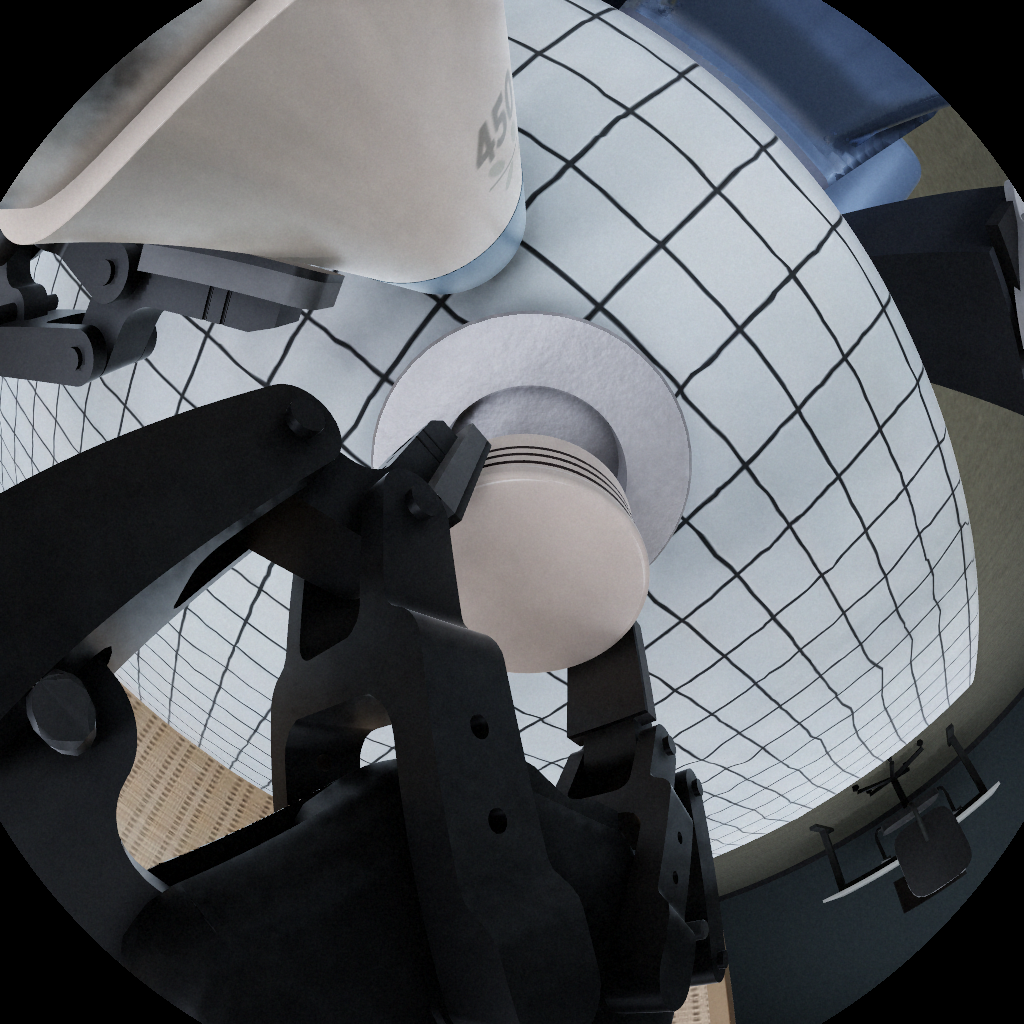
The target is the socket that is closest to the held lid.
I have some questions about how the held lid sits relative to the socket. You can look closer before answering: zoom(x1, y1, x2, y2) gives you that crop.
zoom(380, 290, 730, 640)
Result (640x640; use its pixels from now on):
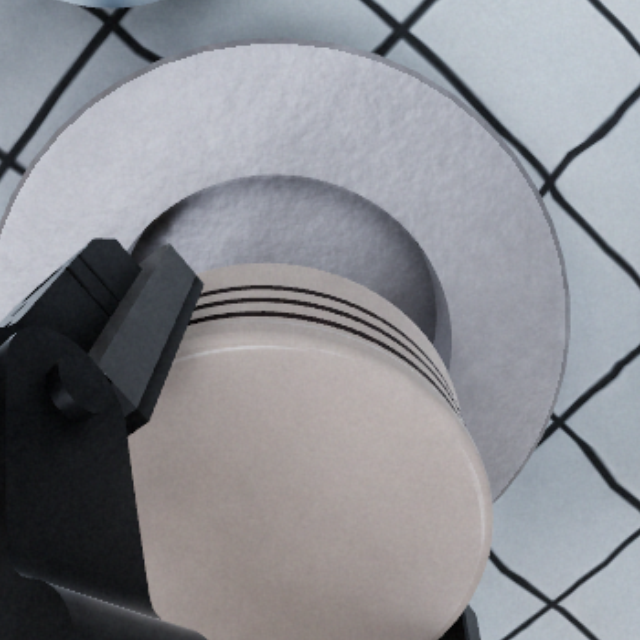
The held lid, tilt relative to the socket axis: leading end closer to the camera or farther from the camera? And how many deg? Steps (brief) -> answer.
If it were straight, the held lid would be seen about 28° from end-on
It's seen about 32° from end-on
Its tail end leans 32 - 28 = 4° farther from the camera, so its leading end points closer to the camera
=> closer, 4°
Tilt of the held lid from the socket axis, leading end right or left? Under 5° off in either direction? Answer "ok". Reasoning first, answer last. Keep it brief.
Leading end at (266, 449)
20 mm back along its center line: (261, 525)
If it were straight, that would be at (262, 517)
The difference has a component of 0.9 px left
At about 7.16 px/mm, that's 0.9 / 7.16 = 0.1 mm
Its tail end leans asin(0.1 / 20) = 0° that way
=> ok
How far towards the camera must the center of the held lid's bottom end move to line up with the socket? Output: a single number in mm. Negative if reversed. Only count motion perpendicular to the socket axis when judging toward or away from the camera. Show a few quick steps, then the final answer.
Leading end at (266, 449), socket at (275, 352)
Gap along the axis ≈ 25.2 mm
Pushed straight in, it lands at (270, 387)
Its miss has a component of 34.6 px farther from the camera
Scale that way ≈ 4.85 px/mm
Offset = 34.6 / 4.85 = 7.1 mm
=> +7.1
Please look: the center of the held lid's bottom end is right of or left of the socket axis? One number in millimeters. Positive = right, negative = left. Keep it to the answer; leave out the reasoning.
-0.6
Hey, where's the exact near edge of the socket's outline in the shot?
(283, 174)
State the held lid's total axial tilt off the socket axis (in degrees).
4°
